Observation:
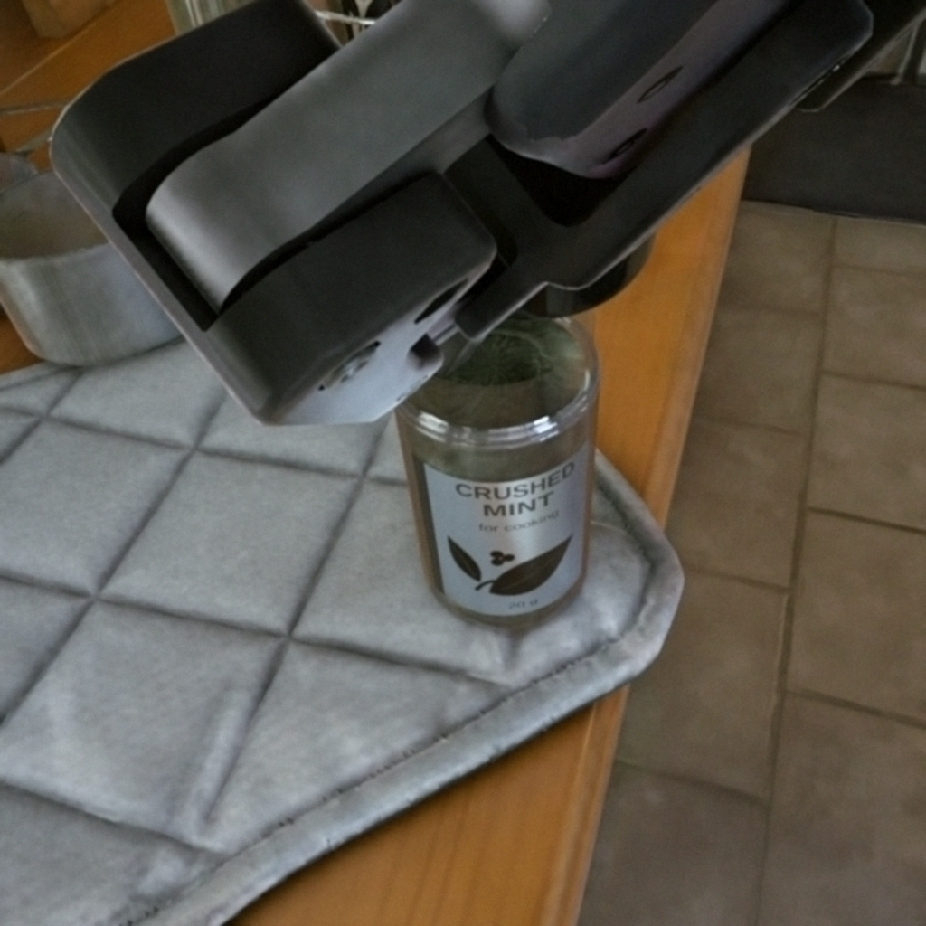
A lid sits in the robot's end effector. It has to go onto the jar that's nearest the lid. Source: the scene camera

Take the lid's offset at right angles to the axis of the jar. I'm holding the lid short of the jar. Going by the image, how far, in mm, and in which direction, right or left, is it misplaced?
8.8 mm, right
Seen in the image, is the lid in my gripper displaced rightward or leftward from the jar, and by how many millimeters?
Rightward, 8.8 mm
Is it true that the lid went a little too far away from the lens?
Yes
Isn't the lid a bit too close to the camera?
No
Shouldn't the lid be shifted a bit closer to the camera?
Yes
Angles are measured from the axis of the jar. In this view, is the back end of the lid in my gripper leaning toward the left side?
No
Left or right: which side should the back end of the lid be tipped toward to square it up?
Left
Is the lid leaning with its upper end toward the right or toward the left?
Its upper end is leaning toward the right.
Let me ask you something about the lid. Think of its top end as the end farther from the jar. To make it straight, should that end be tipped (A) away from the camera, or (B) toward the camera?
A
